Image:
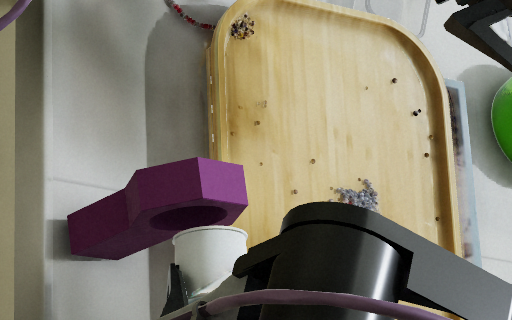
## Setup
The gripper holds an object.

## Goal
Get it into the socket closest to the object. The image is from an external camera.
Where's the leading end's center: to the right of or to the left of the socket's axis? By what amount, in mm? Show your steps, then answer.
Leading end at (209, 236), socket at (187, 218)
Gap along the axis ≈ 14.0 mm
Pushed straight in, it lands at (207, 216)
Its miss has a component of 19.1 px to the right
Scale that way ≈ 1.54 px/mm
Offset = 19.1 / 1.54 = 12.4 mm
=> 12.4 mm right
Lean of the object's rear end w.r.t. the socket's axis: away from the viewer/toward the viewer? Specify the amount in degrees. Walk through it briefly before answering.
If it were straight, the object would be seen about 74° from end-on
It's seen about 73° from end-on
Its rear end leans 74 - 73 = 1° toward the viewer, so its leading end points away from the viewer
=> 1° toward
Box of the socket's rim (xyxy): [147, 205, 227, 230]
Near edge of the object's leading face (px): (208, 225)
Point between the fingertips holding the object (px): (214, 268)
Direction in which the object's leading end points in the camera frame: [-0.06, -0.94, 0.33]
